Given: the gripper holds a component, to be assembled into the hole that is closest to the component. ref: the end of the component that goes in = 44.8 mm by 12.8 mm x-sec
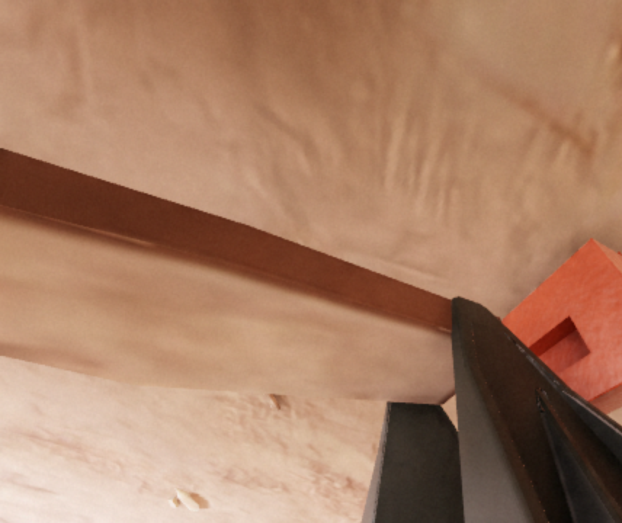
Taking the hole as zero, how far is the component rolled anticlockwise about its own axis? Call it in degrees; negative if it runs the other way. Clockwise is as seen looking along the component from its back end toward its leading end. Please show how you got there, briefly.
Across its leading end, its midline runs from [468, 349] to [474, 379]
Matched to the hole, that would run from [468, 348] to [473, 379]
So it's rolled about 1° anticlockwise
=> +1
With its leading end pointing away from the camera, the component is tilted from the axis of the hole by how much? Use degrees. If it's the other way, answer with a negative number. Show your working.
Leading end at [471, 363]
50 mm back along its center line: [336, 337]
If it were straight, that would be at [335, 347]
The difference has a component of 2.1 px further from the camera
At about 0.71 px/mm, that's 2.1 / 0.71 = 3.0 mm
Its back end leans asin(3.0 / 50) = 3° that way, so its leading end points nearer to the camera
=> -3
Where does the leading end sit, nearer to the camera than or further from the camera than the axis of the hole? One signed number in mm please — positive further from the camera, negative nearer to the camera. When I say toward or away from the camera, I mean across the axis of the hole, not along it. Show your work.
Leading end at [471, 363], hole at [537, 363]
Gap along the axis ≈ 34.3 mm
Pushed straight in, it lands at [531, 371]
Its miss has a component of 6.1 px further from the camera
Scale that way ≈ 1.75 px/mm
Offset = 6.1 / 1.75 = 3.5 mm
=> +3.5
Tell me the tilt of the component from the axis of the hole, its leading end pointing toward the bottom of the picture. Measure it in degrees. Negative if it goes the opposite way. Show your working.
Leading end at [471, 363]
50 mm back along its center line: [336, 337]
If it were straight, that would be at [335, 347]
The difference has a component of 9.4 px toward the top of the picture
At about 3.56 px/mm, that's 9.4 / 3.56 = 2.6 mm
Its back end leans asin(2.6 / 50) = 3° that way, so its leading end points toward the bottom of the picture
=> +3
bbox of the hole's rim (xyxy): [498, 315, 591, 406]
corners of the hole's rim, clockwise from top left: [498, 371], [569, 315], [591, 352], [508, 406]
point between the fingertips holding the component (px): [452, 347]
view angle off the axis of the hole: 40 degrees
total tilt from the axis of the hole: 5 degrees
